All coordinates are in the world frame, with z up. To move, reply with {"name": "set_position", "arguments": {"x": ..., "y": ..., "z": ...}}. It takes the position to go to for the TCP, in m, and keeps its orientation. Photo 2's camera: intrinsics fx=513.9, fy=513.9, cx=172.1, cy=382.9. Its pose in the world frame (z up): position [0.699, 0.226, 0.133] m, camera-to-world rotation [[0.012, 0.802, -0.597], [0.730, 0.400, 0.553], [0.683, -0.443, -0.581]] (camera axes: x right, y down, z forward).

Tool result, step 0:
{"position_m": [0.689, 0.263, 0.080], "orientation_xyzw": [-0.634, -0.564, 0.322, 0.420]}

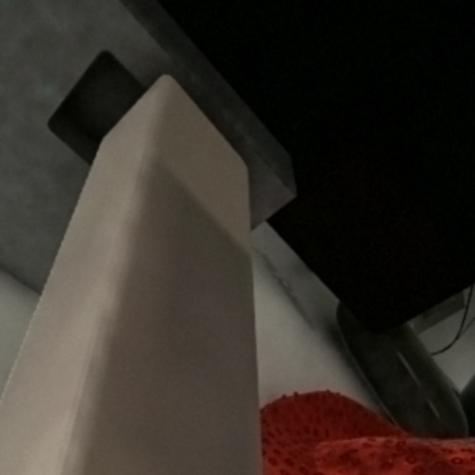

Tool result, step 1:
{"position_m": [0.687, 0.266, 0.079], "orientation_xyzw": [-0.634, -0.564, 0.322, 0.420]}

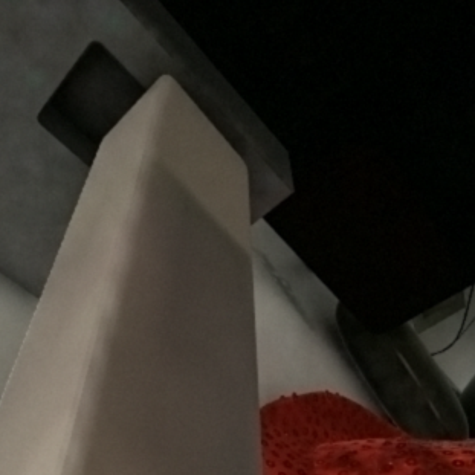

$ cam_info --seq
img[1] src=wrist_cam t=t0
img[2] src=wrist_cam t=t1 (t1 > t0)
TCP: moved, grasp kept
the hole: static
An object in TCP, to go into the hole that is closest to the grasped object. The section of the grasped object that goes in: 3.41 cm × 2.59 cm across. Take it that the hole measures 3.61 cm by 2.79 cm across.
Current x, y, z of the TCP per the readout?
[0.687, 0.266, 0.079]

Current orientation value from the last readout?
[-0.634, -0.564, 0.322, 0.420]

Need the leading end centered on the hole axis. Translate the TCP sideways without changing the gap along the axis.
{"name": "set_position", "arguments": {"x": 0.685, "y": 0.251, "z": 0.070}}
